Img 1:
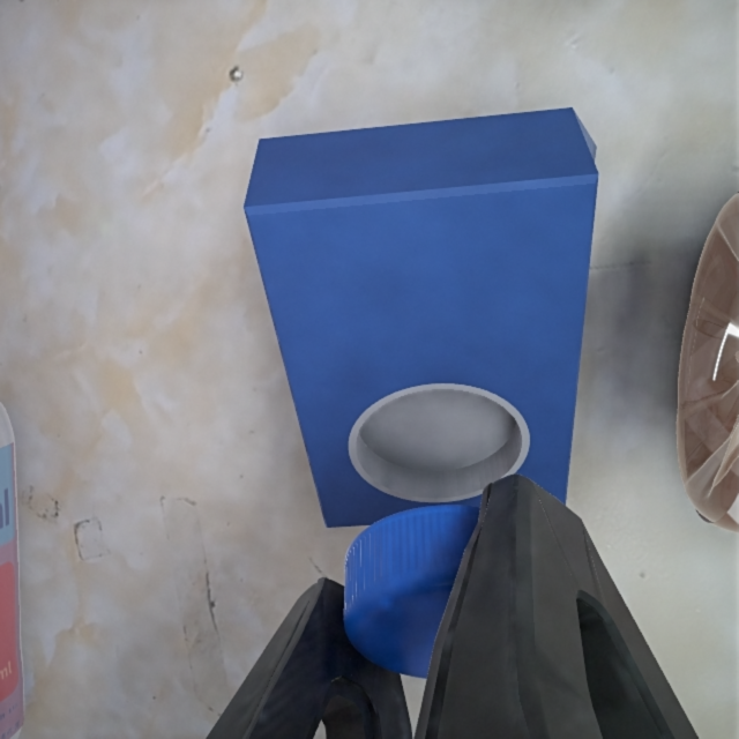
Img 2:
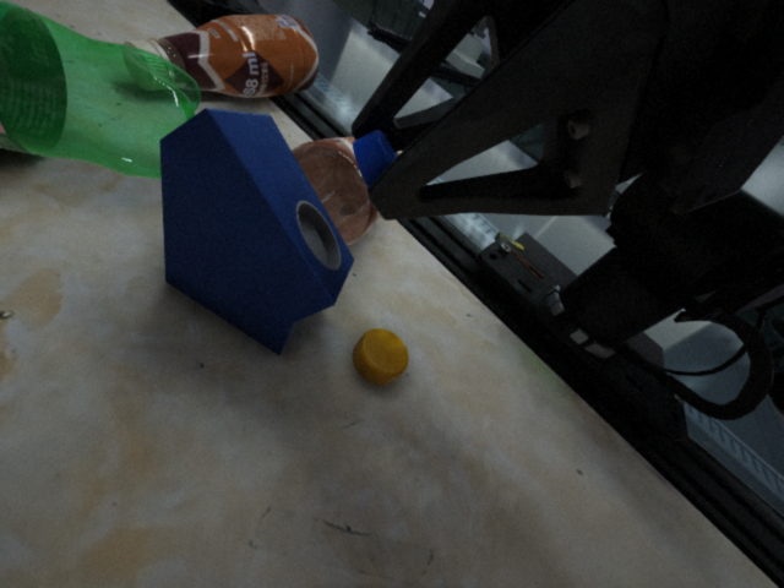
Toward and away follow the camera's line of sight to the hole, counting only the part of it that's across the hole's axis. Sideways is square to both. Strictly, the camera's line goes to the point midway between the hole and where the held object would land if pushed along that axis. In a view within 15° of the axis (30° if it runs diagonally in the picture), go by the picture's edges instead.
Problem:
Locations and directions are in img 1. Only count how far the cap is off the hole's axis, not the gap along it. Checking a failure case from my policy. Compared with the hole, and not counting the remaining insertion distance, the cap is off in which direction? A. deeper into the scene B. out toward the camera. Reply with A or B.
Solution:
B
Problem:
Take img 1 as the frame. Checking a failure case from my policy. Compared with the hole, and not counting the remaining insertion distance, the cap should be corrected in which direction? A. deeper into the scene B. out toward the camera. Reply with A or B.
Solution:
A
